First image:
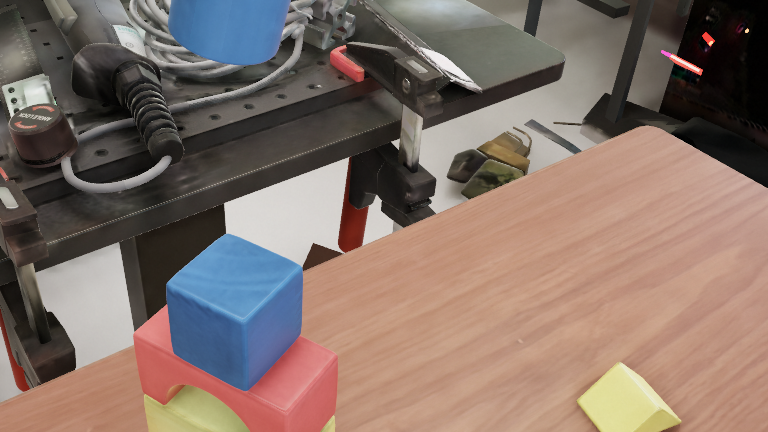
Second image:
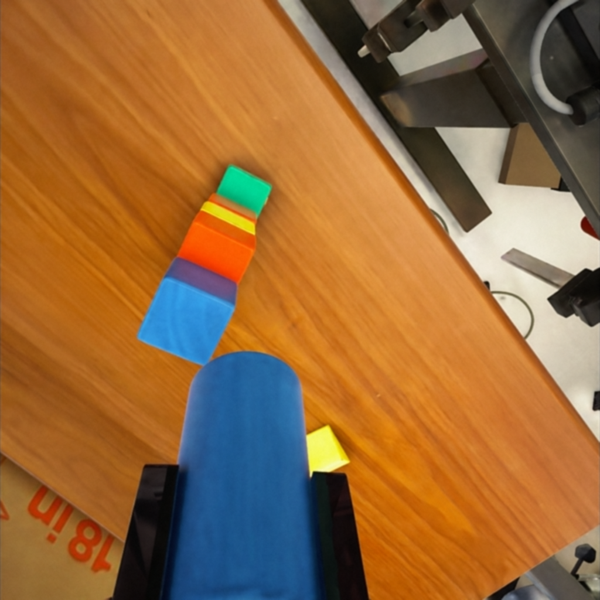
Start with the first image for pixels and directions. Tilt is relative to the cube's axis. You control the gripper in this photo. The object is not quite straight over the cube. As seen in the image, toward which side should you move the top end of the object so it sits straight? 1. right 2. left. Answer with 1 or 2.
2
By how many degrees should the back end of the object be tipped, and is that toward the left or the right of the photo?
12°, toward the left.
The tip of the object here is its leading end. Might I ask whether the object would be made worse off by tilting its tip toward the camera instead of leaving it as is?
No
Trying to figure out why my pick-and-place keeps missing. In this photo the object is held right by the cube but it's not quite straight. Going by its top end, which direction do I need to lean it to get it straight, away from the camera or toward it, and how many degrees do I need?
Away from the camera, 3°
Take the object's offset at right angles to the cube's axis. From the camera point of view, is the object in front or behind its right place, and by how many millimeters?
Behind, 25.2 mm
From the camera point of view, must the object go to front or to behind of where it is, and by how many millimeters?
To front, 25.2 mm
